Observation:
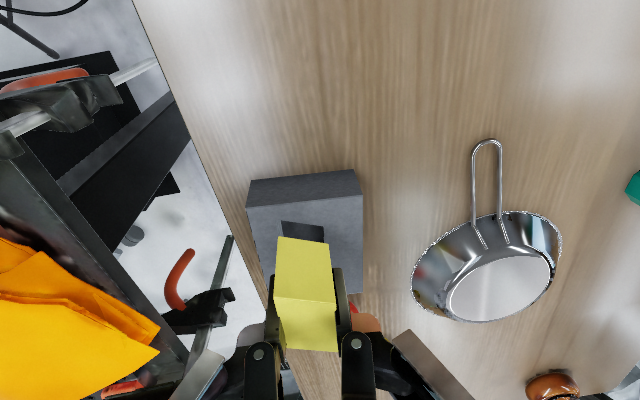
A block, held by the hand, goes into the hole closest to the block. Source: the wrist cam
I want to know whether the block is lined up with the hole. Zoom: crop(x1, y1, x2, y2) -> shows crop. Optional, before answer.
crop(190, 160, 400, 370)
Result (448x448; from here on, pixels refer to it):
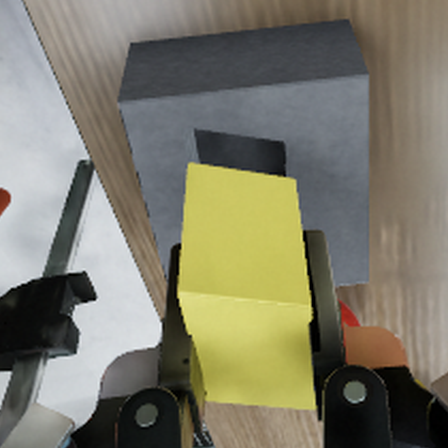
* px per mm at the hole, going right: 3.2
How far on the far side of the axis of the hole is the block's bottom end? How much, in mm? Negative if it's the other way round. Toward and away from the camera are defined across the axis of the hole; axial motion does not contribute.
-8.1
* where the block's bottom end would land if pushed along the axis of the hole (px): (246, 166)
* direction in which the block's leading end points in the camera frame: [-0.06, -0.55, 0.83]
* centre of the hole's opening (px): (241, 186)
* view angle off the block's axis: 46°
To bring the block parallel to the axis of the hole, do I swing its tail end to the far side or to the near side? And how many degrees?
0°
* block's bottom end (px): (250, 223)
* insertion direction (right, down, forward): [-0.08, -0.56, 0.83]
